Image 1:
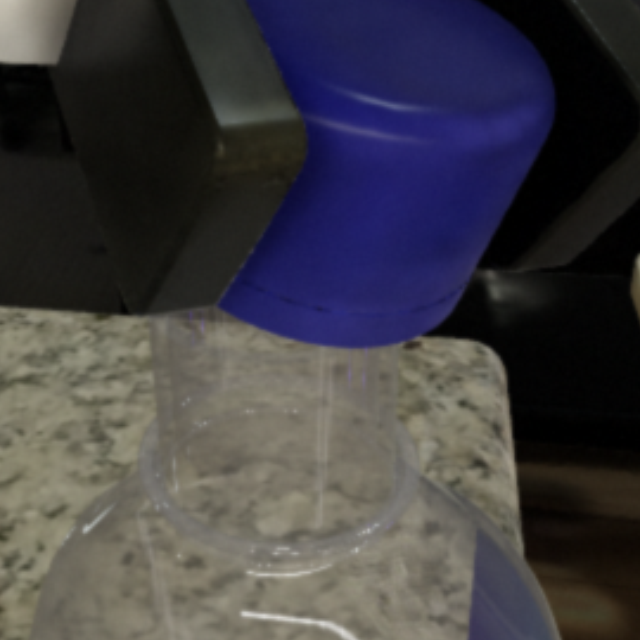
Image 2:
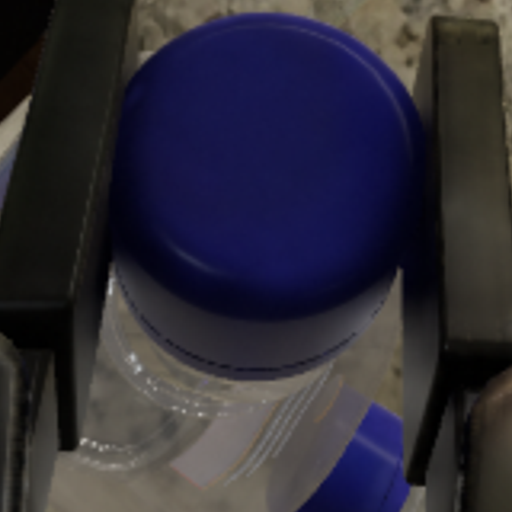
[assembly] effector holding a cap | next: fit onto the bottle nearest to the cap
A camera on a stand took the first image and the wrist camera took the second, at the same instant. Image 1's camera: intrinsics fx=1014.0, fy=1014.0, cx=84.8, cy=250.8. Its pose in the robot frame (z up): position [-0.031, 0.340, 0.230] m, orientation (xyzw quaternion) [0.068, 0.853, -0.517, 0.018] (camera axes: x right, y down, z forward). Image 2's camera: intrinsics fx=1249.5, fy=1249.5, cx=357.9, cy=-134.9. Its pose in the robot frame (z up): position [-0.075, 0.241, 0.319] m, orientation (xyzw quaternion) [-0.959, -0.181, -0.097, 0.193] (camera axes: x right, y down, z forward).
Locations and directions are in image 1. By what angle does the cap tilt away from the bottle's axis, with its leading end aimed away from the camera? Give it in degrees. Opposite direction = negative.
11
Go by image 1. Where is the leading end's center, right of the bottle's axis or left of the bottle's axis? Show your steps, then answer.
Leading end at (303,234), bottle at (270,293)
Gap along the axis ≈ 8.2 mm
Pushed straight on, it lands at (303,308)
Its miss has a component of 32.6 px right
Scale that way ≈ 10.25 px/mm
Offset = 32.6 / 10.25 = 3.2 mm
=> Right
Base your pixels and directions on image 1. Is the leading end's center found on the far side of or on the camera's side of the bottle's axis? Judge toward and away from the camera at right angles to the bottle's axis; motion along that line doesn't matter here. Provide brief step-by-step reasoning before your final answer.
Leading end at (303,234), bottle at (270,293)
Gap along the axis ≈ 8.2 mm
Pushed straight on, it lands at (303,308)
Its miss has a component of 15.3 px towards the camera
Scale that way ≈ 5.2 px/mm
Offset = 15.3 / 5.2 = 2.9 mm
=> Camera's side
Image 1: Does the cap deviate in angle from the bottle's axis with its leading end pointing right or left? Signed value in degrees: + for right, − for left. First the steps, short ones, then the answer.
Leading end at (303,234)
20 mm back along its center line: (372,47)
If it were straight, that would be at (302,25)
The difference has a component of 67.7 px right
At about 12.39 px/mm, that's 67.7 / 12.39 = 5.5 mm
Its tail end leans asin(5.5 / 20) = 16° that way, so its leading end points left
=> -16
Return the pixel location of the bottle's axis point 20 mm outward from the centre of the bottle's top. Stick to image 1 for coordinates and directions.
(266,105)
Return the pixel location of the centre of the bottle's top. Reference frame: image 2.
(251,278)
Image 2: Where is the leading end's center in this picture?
(256,233)
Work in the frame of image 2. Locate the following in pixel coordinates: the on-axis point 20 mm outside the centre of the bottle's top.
(288,271)
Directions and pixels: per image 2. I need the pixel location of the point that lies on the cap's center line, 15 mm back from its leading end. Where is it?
(265,173)
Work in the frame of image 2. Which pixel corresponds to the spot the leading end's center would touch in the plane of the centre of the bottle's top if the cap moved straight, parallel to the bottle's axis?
(243,238)
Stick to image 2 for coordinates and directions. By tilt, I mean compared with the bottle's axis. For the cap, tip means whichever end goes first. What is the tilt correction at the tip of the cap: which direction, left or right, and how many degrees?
Left, 7°
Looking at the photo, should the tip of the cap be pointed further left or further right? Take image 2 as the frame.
It should be pointed further left.
